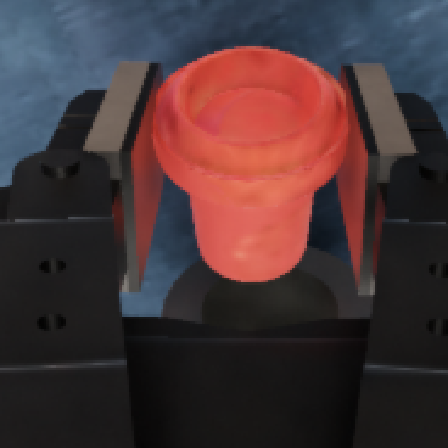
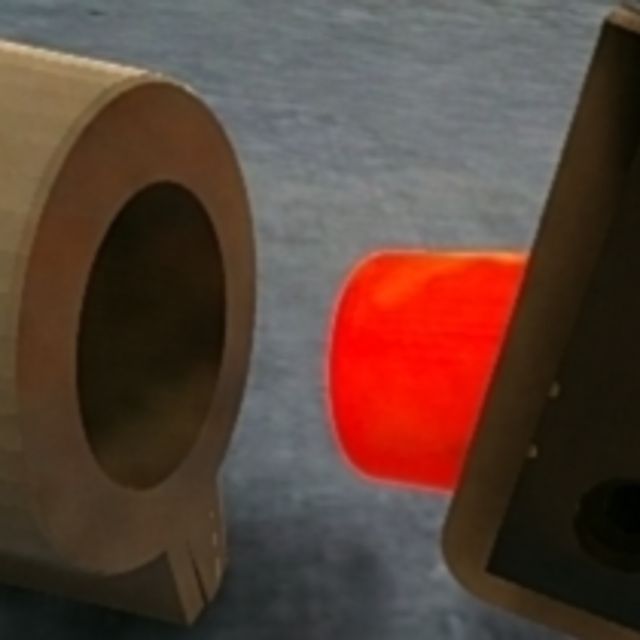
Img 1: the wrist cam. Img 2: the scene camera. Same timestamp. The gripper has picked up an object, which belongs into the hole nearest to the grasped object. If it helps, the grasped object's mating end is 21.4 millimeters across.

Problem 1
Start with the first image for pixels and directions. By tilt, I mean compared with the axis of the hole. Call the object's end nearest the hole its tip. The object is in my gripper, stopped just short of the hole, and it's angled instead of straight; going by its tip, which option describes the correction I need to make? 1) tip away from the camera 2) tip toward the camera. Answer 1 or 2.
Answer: 2

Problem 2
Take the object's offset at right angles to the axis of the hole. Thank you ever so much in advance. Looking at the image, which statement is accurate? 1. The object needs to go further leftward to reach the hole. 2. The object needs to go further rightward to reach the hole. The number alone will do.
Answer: 2
